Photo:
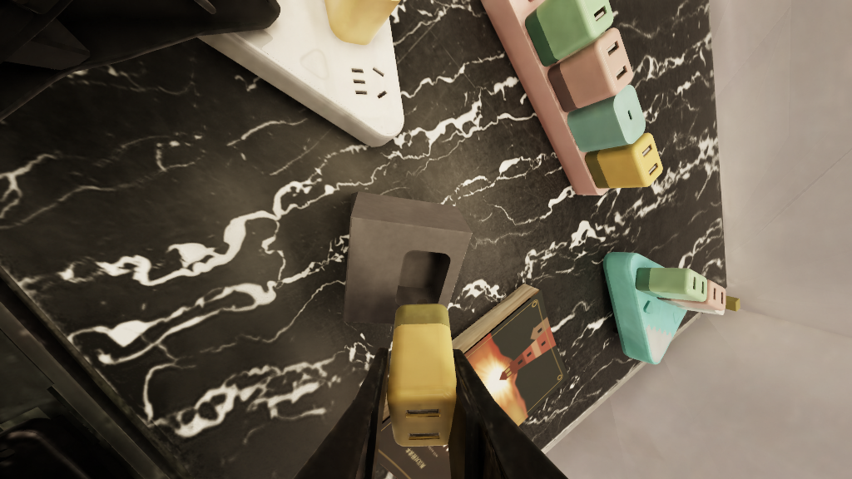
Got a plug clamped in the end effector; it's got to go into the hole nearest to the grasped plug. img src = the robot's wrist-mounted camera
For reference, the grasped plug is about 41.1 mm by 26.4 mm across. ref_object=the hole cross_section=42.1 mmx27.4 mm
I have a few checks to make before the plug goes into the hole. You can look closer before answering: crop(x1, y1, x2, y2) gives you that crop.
crop(240, 130, 560, 450)
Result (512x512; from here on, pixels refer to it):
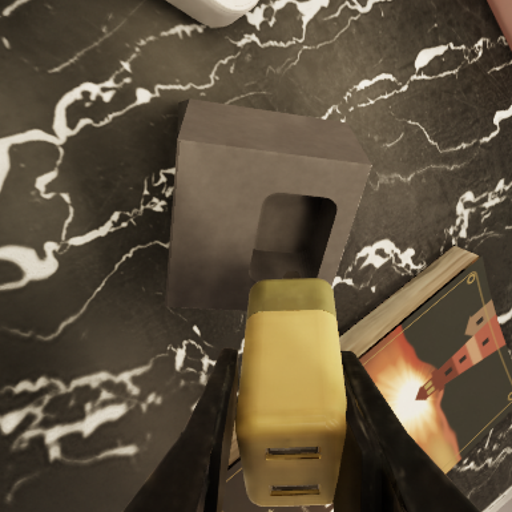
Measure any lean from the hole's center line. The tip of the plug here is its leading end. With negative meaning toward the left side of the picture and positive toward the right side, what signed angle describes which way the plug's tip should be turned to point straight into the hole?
-6°
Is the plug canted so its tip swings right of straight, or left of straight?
Right
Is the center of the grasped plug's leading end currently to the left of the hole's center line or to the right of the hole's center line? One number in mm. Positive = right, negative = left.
-2
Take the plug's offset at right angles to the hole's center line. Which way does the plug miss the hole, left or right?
left
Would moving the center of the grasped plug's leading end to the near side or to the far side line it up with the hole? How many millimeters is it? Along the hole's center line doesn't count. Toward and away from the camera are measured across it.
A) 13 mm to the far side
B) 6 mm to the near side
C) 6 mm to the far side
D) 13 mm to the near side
D
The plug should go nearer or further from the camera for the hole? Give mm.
Nearer, 13 mm.
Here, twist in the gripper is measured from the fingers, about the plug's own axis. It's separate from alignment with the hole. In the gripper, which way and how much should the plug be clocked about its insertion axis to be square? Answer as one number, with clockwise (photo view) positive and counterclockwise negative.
6°
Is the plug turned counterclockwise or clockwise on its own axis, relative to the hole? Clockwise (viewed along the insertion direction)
counterclockwise
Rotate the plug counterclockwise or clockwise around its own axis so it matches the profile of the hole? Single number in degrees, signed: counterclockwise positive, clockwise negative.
-13
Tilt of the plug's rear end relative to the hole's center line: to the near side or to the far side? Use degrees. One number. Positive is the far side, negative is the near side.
0
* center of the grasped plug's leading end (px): [292, 285]
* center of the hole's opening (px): [291, 242]
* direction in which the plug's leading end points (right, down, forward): [-0.02, -0.51, 0.86]
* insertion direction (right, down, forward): [-0.12, -0.49, 0.86]
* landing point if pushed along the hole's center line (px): [289, 269]
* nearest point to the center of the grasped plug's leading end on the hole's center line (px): [294, 257]
